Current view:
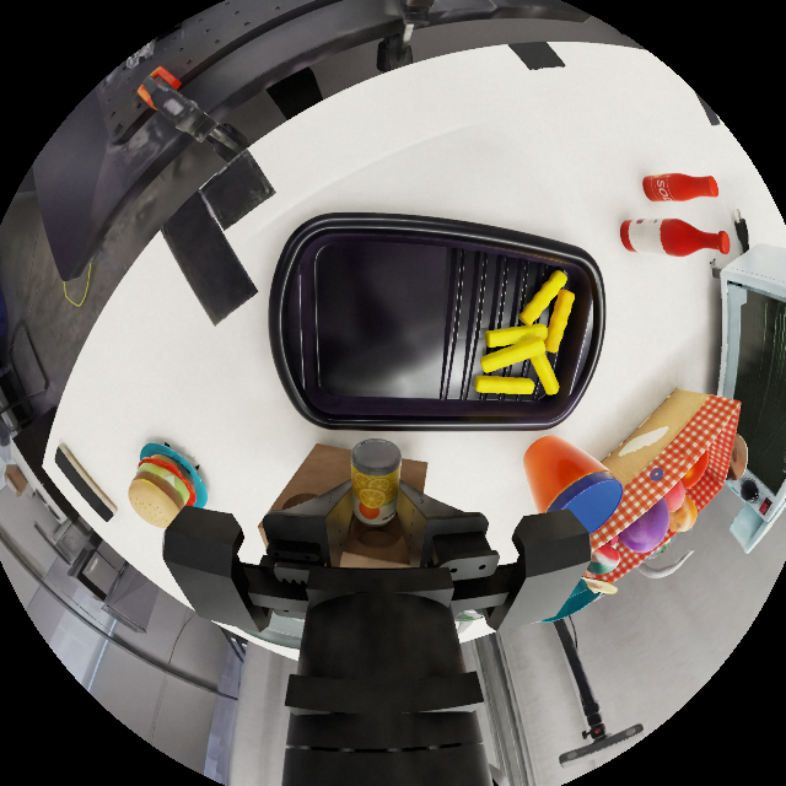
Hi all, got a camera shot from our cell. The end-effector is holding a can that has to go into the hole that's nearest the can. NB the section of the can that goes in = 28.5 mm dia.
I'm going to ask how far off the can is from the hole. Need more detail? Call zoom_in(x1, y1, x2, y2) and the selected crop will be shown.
zoom_in(300, 400, 460, 560)
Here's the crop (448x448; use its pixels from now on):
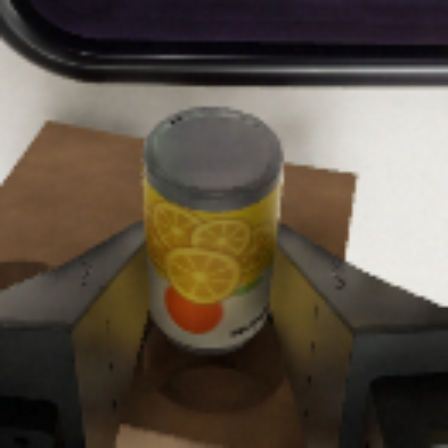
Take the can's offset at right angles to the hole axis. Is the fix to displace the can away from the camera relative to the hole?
No
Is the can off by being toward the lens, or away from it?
Away from the lens, 10.5 mm.
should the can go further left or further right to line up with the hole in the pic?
further right
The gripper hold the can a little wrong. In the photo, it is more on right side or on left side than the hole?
Left side
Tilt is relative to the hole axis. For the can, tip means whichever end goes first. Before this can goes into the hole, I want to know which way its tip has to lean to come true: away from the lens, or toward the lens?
Toward the lens
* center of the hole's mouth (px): [216, 354]
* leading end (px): [208, 316]
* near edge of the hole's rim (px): [214, 414]
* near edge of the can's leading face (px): [207, 357]
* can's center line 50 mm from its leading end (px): [213, 159]
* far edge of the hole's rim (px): [217, 302]
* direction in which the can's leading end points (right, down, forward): [-0.06, 0.88, 0.47]
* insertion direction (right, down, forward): [-0.06, 0.91, 0.41]
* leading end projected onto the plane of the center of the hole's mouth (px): [208, 321]
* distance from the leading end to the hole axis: 10.7 mm
